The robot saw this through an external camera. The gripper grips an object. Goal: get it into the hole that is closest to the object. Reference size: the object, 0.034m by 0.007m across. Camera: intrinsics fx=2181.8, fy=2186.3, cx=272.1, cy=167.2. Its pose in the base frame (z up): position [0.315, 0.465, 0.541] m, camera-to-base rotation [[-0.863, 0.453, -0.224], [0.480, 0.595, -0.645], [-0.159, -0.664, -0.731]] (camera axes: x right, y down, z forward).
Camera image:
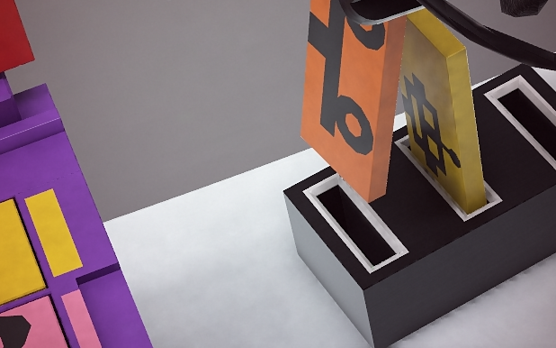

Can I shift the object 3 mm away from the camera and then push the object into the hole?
Not yet. That move goes the wrong way. Swing the object's upper end 12 deg left, pivoting on its leading end. Twist it 7 deg clockwise, as seen from its upper end. Move the object 3 mm toward the camera. Then guide it straight in.
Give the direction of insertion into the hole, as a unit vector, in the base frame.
[0.00, 0.00, -1.00]
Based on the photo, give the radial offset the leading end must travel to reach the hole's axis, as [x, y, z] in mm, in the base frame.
[0.7, 2.6, 0.0]
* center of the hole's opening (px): x=354, y=221
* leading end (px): x=342, y=165
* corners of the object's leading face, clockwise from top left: x=299, y=136, x=317, y=127, x=386, y=194, x=367, y=204
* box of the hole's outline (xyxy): [310, 176, 400, 267]
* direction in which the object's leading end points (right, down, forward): [-0.04, 0.69, 0.72]
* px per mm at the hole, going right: 3.2
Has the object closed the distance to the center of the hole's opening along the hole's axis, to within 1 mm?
no
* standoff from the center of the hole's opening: 23 mm
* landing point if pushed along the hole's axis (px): x=352, y=214
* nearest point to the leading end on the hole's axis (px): x=344, y=171
